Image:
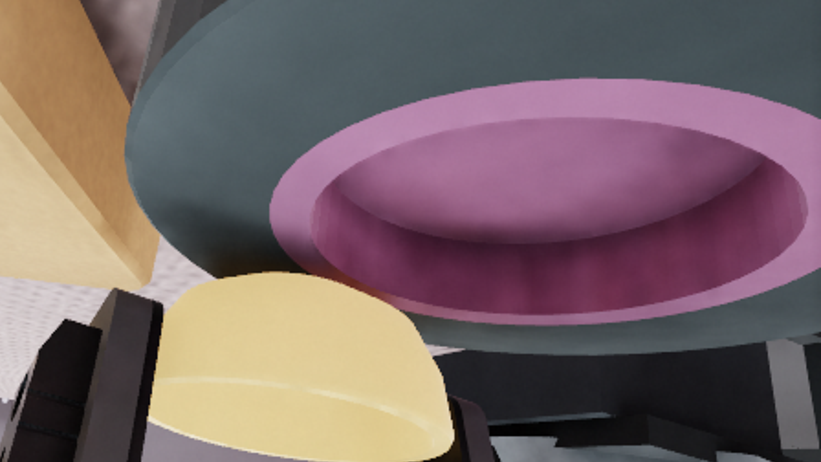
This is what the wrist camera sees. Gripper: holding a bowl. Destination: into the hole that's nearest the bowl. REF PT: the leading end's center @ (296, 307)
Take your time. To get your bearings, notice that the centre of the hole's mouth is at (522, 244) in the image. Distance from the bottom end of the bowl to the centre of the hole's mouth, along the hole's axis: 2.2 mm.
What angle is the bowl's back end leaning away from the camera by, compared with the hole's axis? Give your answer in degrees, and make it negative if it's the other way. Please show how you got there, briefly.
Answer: If it were straight, the bowl would be seen about 72° from end-on
It's seen about 67° from end-on
Its back end leans 72 - 67 = 5° closer to the camera, so its leading end points farther from the camera
So: -5
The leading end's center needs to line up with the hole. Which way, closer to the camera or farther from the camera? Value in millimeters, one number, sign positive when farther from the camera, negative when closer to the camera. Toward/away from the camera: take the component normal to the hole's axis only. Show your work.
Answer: Leading end at (296, 307), hole at (522, 244)
Gap along the axis ≈ 2.2 mm
Pushed straight in, it lands at (297, 295)
Its miss has a component of 65.7 px farther from the camera
Scale that way ≈ 2.63 px/mm
Offset = 65.7 / 2.63 = 25.0 mm
So: -25.0
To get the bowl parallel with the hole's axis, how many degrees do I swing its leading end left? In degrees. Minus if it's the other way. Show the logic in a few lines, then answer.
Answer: Leading end at (296, 307)
10 mm back along its center line: (288, 366)
If it were straight, that would be at (288, 367)
The difference has a component of 1.0 px right
At about 6.3 px/mm, that's 1.0 / 6.3 = 0.2 mm
Its back end leans asin(0.2 / 10) = 1° that way, so its leading end points left
So: -1
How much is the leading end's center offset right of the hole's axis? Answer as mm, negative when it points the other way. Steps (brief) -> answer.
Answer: Leading end at (296, 307), hole at (522, 244)
Gap along the axis ≈ 2.2 mm
Pushed straight in, it lands at (297, 295)
Its miss has a component of 214.2 px left
Scale that way ≈ 7.24 px/mm
Offset = 214.2 / 7.24 = 29.6 mm
So: -29.6
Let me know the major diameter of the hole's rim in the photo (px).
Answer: 497 px
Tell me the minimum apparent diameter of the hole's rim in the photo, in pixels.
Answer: 196 px
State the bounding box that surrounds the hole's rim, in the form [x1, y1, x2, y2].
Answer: [310, 117, 806, 314]
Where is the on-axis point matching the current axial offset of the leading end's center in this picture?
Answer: (522, 261)
